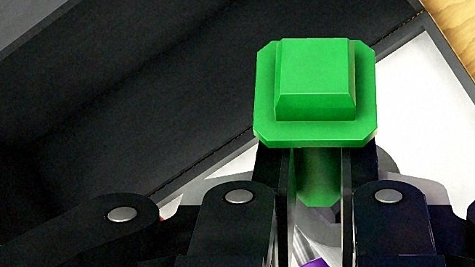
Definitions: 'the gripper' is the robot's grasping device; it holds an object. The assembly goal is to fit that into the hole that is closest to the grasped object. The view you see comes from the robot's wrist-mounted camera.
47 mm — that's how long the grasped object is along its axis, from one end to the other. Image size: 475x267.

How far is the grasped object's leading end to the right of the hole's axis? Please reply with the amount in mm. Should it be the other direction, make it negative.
-3.1

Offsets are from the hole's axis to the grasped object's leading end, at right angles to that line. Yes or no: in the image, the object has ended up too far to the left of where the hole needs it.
Yes

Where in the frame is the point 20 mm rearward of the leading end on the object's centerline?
(317, 137)

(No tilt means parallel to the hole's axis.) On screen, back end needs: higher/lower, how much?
Lower, 7°

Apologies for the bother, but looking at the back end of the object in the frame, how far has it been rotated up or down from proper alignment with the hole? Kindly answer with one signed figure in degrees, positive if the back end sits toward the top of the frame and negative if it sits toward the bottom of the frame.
+7°

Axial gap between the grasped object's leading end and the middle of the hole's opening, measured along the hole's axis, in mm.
13.3 mm

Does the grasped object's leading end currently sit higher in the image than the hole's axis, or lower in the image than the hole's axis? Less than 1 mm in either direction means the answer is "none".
lower

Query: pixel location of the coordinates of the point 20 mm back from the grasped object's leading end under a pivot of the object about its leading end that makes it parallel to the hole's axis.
(298, 149)

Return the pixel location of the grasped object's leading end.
(319, 181)

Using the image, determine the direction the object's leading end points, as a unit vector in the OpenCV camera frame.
[0.01, 0.55, 0.84]

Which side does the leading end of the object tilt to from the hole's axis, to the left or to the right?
left

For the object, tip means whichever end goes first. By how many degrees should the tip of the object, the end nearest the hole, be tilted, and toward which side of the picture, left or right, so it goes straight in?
12° to the right

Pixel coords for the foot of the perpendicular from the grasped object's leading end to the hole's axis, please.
(332, 172)

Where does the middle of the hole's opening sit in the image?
(344, 191)

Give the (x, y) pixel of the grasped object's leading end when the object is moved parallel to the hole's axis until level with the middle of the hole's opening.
(331, 200)

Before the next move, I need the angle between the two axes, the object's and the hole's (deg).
14

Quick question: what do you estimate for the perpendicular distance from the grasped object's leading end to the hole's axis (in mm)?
3.8
